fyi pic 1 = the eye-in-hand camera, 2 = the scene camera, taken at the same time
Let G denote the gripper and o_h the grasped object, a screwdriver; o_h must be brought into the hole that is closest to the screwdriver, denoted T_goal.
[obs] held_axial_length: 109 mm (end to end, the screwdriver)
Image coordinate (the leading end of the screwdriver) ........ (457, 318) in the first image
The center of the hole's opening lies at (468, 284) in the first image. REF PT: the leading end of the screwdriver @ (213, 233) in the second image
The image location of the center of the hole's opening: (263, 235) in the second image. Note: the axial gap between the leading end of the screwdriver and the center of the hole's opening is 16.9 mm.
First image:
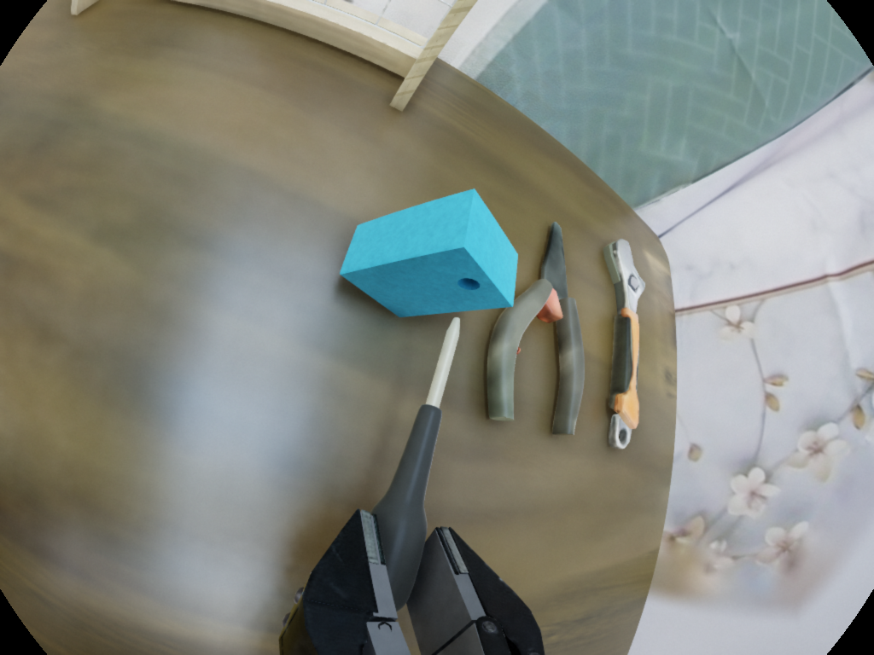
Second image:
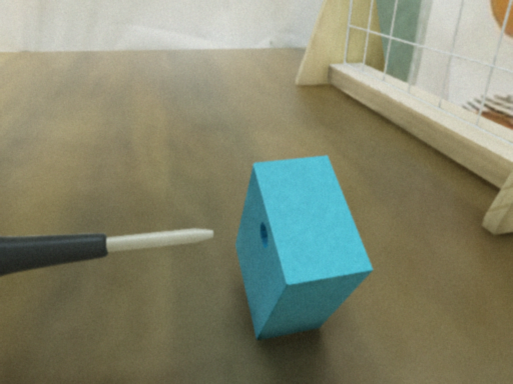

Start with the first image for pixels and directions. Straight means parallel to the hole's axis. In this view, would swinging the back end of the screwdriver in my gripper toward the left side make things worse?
Yes
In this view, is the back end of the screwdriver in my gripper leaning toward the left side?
Yes
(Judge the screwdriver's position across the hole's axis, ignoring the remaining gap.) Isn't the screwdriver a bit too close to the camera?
Yes
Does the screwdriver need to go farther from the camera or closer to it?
Farther from the camera, by 3 mm.
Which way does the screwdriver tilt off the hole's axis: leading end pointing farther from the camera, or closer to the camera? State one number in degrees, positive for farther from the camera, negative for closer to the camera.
+1
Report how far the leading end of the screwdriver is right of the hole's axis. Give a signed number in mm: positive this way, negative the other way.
-2
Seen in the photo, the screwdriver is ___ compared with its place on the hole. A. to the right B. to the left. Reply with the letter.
B
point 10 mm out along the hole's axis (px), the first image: (464, 306)
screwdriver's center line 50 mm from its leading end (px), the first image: (419, 451)
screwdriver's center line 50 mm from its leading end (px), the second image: (55, 250)
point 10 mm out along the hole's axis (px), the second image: (235, 239)
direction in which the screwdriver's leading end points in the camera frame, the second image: [0.98, -0.09, 0.16]
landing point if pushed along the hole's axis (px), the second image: (261, 226)
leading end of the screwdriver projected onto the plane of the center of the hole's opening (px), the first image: (464, 279)
